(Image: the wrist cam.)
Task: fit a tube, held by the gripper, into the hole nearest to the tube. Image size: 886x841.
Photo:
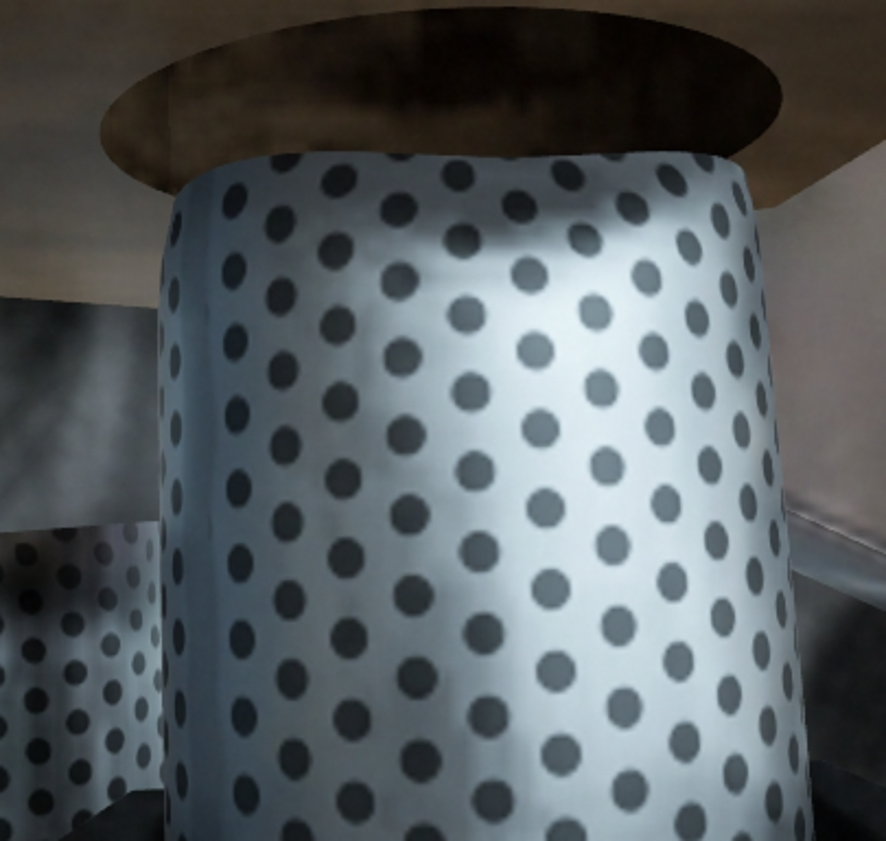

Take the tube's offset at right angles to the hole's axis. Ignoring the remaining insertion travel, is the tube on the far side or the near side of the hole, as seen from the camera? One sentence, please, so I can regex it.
It is on the far side.
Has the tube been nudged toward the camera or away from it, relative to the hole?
Away from it
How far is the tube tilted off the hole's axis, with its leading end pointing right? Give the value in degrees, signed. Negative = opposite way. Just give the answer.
0
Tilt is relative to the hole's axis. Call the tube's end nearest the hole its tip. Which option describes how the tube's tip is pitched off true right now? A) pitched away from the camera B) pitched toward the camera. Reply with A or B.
A
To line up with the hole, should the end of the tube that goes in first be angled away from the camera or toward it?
toward
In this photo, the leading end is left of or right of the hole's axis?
right
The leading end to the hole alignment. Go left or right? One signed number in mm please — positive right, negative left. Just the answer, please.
-0.9
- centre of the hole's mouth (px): [438, 143]
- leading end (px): [452, 218]
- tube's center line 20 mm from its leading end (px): [465, 451]
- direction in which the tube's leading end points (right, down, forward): [-0.05, -0.99, 0.11]
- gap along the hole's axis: 4.6 mm
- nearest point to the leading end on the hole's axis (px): [441, 199]
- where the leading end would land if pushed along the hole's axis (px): [450, 166]
